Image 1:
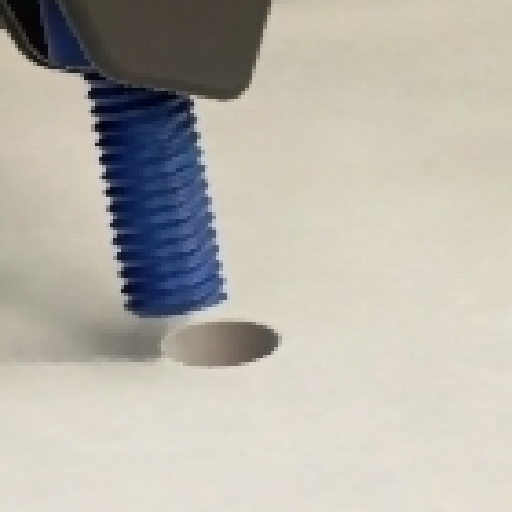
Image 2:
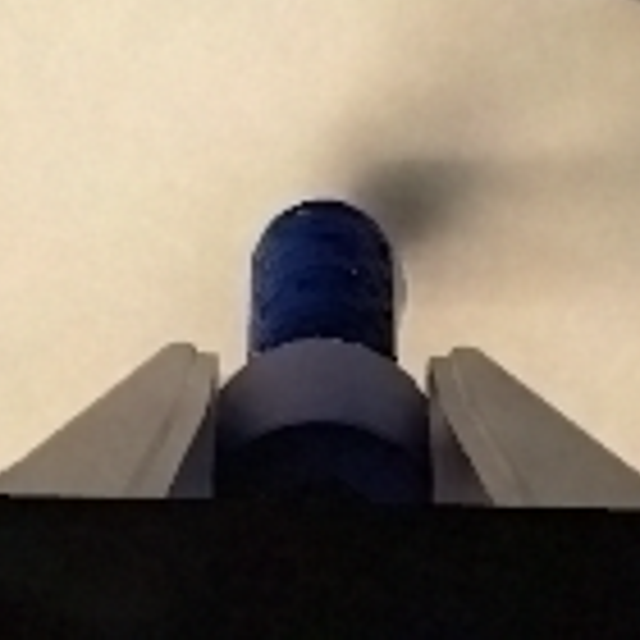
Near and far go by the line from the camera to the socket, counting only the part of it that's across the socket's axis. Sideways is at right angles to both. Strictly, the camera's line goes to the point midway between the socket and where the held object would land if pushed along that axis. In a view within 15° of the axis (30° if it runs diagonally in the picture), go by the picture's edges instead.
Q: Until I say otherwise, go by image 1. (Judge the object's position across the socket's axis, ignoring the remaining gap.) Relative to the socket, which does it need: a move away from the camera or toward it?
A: away
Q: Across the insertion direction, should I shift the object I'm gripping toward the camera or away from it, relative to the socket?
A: I should shift it away from the camera.
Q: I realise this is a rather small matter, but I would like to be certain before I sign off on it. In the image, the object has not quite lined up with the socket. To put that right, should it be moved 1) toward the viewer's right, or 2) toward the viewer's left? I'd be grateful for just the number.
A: 1
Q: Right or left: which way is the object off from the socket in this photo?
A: It's off to the left.
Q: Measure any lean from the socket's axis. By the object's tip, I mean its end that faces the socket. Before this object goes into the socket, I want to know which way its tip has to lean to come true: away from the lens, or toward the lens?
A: Away from the lens
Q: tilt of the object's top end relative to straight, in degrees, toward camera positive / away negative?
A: -10°
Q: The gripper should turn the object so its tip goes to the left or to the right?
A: So the tip goes to the left.
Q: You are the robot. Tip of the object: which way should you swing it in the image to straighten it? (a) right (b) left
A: b
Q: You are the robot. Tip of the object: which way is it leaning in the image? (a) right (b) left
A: a
